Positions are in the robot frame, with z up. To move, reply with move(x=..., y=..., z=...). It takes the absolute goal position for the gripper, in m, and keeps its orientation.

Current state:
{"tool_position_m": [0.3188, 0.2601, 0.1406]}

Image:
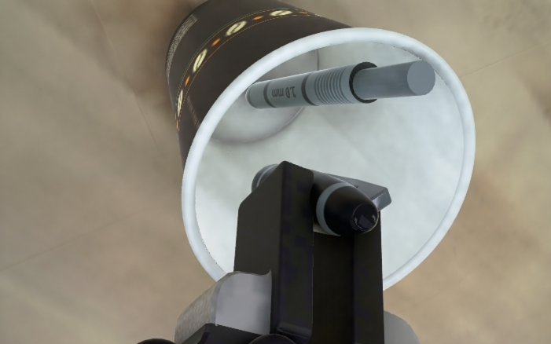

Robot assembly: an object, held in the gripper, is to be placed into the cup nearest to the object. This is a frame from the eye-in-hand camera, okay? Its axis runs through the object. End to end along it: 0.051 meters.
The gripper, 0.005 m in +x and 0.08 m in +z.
move(x=0.3238, y=0.2601, z=0.2206)
